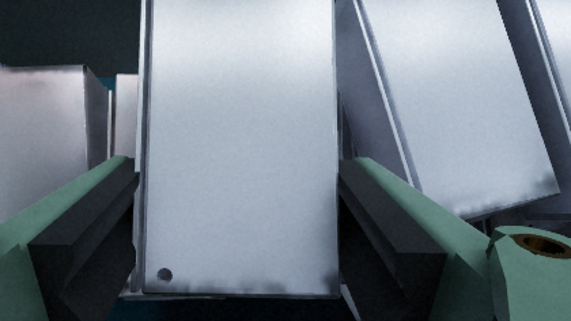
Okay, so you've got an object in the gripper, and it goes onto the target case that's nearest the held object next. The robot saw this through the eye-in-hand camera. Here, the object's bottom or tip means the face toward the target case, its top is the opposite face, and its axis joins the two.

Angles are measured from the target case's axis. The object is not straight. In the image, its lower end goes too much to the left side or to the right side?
right
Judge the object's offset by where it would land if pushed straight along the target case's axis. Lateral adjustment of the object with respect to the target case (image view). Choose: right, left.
Right
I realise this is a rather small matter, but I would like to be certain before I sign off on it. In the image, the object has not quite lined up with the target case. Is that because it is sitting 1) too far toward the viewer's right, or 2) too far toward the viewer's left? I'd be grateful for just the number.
2
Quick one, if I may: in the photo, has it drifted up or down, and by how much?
Down, 5 mm
